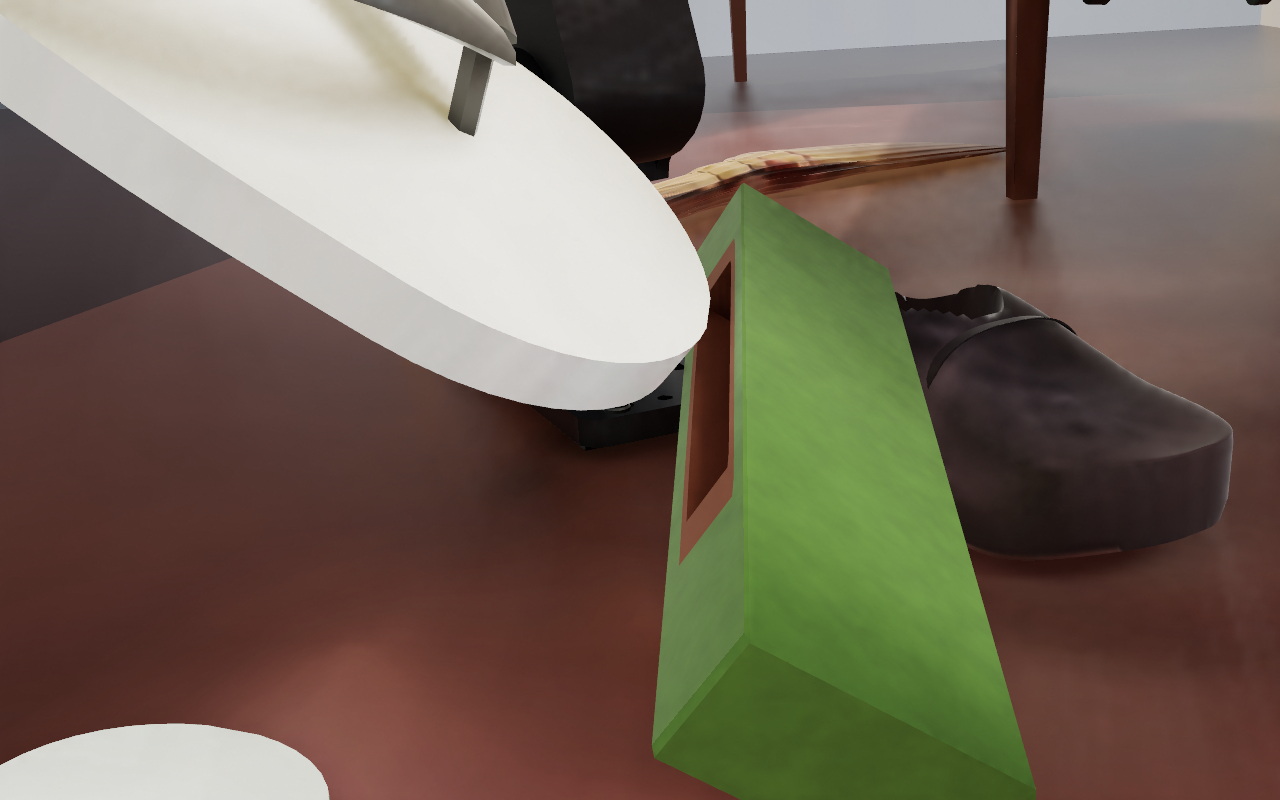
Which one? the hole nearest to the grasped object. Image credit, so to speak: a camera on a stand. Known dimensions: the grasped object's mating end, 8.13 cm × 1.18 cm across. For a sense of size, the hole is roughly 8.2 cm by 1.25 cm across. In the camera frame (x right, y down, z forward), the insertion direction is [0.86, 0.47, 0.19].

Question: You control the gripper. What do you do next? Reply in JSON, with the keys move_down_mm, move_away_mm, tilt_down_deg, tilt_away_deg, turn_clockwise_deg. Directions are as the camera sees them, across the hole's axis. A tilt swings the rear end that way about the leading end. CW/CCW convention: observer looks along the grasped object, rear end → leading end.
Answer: {"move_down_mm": 4.8, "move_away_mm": -8.3, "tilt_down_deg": 3, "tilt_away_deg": 3, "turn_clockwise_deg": -4}

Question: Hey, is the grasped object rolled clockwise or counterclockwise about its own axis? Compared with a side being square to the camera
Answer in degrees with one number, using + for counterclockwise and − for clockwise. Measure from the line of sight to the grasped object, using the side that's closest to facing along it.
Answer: -26
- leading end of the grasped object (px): (692, 330)
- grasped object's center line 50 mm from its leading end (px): (461, 182)
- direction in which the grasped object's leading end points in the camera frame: [0.82, 0.51, 0.24]
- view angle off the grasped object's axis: 76°
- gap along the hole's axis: 5.2 mm
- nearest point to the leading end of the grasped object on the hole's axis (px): (687, 357)
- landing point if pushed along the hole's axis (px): (715, 343)
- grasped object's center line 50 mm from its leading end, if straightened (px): (453, 196)
